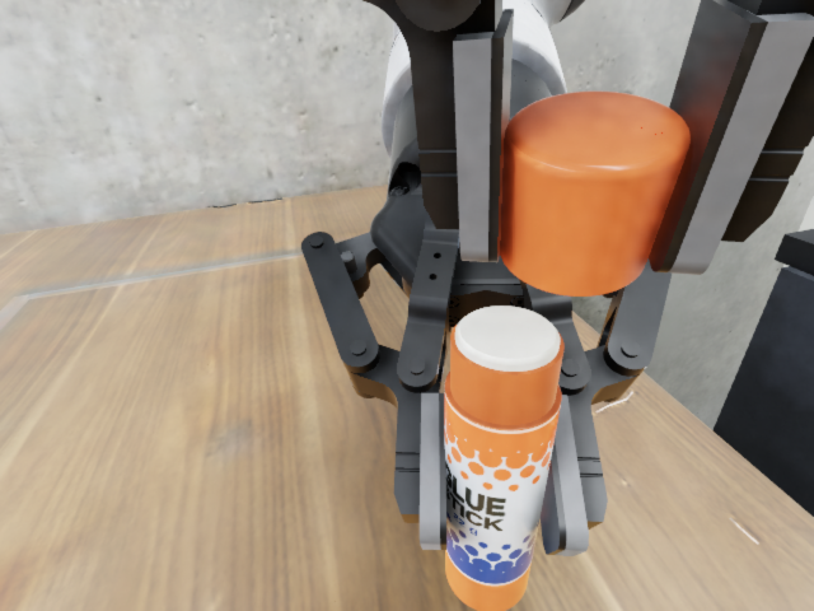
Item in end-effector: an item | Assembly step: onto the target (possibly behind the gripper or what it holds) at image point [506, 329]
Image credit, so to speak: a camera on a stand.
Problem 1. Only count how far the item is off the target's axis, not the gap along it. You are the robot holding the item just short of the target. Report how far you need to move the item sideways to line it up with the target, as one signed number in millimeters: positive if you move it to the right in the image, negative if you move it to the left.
-10.8 mm

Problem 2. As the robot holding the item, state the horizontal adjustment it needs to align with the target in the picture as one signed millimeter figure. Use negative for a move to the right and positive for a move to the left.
+10.8 mm

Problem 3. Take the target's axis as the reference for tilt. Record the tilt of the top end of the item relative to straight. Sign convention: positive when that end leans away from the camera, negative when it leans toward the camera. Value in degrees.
-16.7°
